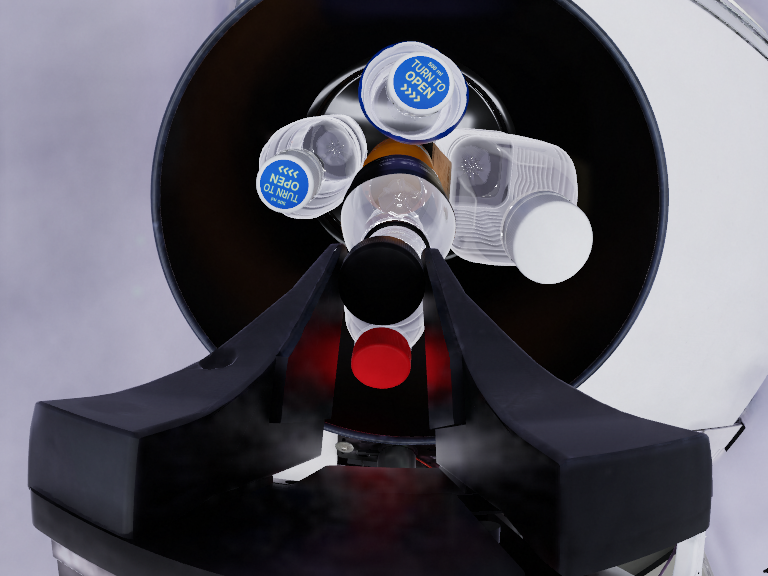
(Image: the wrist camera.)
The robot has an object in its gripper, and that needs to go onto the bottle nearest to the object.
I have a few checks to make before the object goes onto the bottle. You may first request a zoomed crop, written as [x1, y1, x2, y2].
[290, 180, 440, 330]
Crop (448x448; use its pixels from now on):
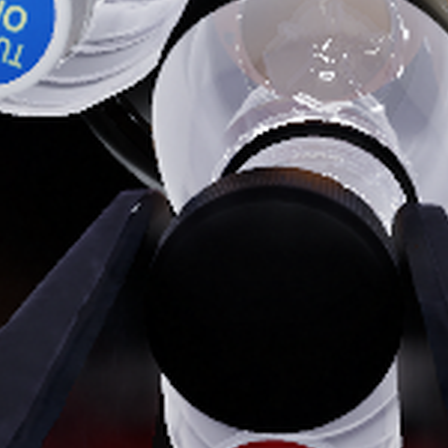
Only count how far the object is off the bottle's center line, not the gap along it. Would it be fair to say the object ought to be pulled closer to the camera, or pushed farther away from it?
pushed
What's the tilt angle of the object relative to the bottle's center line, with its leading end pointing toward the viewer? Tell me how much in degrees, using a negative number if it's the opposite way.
-8.1
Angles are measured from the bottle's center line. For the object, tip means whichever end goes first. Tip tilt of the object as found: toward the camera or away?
As found, the tip is tilted 8.1° away from the camera.
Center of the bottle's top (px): (311, 257)
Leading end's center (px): (277, 287)
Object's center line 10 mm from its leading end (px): (273, 313)
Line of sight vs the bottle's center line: 24.0 degrees
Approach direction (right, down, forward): [0.06, -0.46, 0.89]
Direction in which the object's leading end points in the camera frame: [0.04, -0.33, 0.94]
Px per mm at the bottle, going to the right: 7.4
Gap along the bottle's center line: 15.2 mm
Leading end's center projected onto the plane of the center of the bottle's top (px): (284, 238)
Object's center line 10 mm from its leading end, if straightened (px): (271, 325)
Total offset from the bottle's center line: 4.5 mm
